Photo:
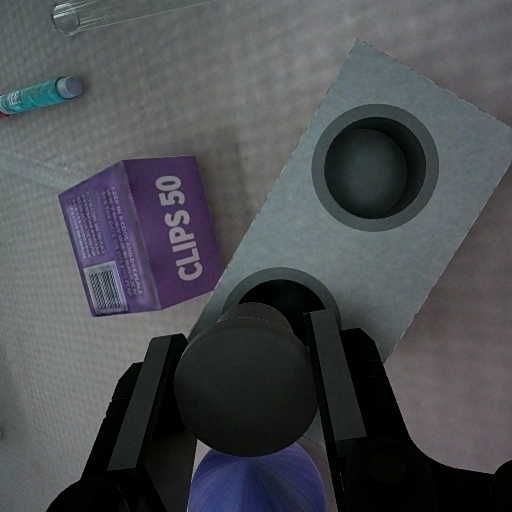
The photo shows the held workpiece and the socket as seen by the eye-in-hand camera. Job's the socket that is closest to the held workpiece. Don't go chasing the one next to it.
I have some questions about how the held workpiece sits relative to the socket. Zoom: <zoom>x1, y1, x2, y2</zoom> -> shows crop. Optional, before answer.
<zoom>110, 220, 390, 500</zoom>
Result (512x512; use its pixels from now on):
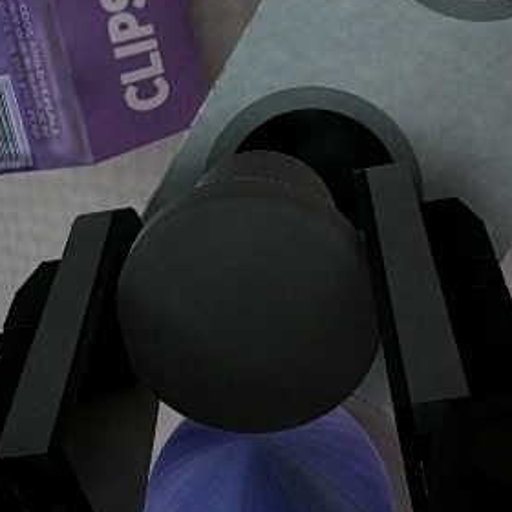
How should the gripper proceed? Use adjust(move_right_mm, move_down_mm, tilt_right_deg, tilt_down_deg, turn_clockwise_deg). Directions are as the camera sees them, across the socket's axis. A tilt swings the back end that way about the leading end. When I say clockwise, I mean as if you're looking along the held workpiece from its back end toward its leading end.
adjust(7.1, -2.6, 1, -9, 0)
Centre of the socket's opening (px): [311, 196]
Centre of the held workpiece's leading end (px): [262, 217]
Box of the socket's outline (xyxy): [223, 108, 400, 282]
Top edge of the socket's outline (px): [312, 108]
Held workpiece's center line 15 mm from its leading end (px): [255, 267]
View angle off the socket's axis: 14 deg
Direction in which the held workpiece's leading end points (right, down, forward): [0.06, -0.25, 0.97]
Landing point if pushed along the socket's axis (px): [263, 213]
